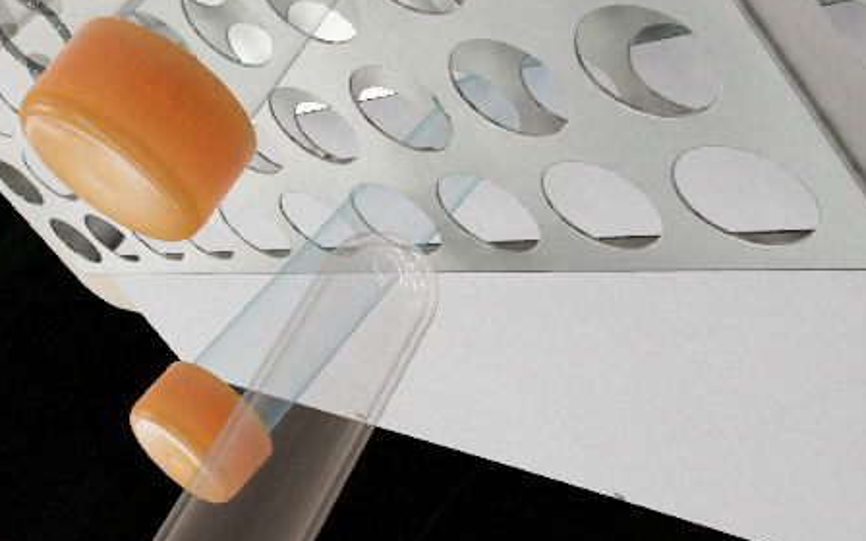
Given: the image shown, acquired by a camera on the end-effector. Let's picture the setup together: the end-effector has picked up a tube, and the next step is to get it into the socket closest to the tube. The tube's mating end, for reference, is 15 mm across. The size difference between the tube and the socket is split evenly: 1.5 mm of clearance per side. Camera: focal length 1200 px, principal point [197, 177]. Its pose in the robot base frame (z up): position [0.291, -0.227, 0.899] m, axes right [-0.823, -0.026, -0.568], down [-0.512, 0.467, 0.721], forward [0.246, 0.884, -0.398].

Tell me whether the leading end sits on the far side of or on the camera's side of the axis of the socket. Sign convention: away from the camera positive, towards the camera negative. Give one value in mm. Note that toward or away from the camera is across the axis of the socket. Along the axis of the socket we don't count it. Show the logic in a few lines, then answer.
Leading end at [402, 248], socket at [508, 89]
Gap along the axis ≈ 29.9 mm
Pushed straight in, it lands at [510, 87]
Its miss has a component of 2.9 px towards the camera
Scale that way ≈ 4.27 px/mm
Offset = 2.9 / 4.27 = 0.7 mm
Answer: -0.7
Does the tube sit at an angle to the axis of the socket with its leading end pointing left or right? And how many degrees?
3° left
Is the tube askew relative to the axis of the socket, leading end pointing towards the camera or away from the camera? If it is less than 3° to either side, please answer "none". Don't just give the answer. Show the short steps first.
If it were straight, the tube would be seen about 64° from end-on
It's seen about 56° from end-on
Its rear end leans 64 - 56 = 8° towards the camera, so its leading end points away from the camera
Answer: away
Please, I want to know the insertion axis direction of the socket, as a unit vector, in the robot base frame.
[0.00, 0.00, -1.00]
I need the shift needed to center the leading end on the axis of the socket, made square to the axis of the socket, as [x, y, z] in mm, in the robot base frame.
[0.2, 0.7, 0.0]
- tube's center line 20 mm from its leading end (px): [333, 368]
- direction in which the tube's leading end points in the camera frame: [0.50, -0.69, 0.52]
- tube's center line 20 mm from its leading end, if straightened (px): [320, 370]
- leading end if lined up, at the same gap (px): [400, 249]
